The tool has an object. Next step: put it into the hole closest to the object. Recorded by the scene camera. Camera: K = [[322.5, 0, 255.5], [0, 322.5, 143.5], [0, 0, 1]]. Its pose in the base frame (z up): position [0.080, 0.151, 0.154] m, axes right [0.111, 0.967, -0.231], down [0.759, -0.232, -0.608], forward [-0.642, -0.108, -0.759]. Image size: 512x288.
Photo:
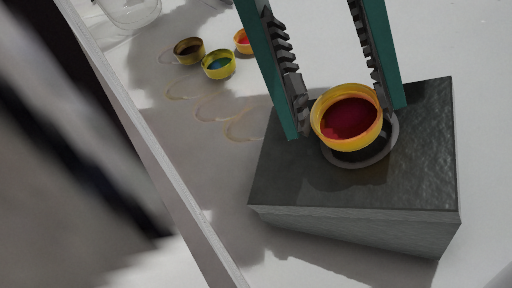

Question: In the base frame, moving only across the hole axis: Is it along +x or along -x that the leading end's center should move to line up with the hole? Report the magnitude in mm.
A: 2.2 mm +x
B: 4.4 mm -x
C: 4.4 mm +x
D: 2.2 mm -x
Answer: D

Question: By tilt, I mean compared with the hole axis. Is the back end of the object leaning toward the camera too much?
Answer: Yes

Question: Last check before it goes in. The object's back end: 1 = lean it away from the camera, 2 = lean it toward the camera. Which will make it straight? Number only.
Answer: 1

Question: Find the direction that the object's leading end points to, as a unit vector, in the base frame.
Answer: [-0.08, 0.23, -0.97]

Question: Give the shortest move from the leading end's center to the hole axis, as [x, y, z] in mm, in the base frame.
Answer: [-2.2, 0.5, 0.2]

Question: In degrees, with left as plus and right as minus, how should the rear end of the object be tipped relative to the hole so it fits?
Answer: +5°

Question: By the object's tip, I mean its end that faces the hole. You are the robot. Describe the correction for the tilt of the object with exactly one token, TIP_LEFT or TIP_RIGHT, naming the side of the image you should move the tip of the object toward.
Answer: TIP_RIGHT

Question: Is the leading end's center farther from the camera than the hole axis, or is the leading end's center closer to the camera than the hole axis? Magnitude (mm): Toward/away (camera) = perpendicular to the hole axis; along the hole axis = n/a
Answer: 2.1 mm closer

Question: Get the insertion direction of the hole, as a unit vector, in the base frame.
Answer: [0.00, 0.32, -0.95]

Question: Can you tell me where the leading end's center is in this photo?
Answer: [349, 125]

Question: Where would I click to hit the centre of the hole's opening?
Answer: [357, 133]

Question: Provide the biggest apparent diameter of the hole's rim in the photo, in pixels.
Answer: 68

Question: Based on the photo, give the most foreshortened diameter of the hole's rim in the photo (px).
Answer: 53

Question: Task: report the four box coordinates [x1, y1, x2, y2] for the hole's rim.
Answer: [325, 106, 391, 162]

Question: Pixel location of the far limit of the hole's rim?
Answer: [344, 112]

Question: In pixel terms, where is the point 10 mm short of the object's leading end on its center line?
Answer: [344, 111]

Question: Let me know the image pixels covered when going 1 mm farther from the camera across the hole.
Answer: 1.9

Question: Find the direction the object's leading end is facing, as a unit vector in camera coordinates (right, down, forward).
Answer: [0.44, 0.47, 0.76]

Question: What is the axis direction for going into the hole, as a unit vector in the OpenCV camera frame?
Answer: [0.53, 0.50, 0.68]

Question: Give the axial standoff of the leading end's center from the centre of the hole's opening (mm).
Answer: 9.8

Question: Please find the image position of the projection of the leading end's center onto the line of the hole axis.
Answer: [349, 120]

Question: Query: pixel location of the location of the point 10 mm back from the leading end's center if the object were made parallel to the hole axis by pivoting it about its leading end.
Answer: [341, 110]

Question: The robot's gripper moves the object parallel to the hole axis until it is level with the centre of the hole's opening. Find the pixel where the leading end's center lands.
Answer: [357, 137]

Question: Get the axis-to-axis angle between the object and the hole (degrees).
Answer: 7
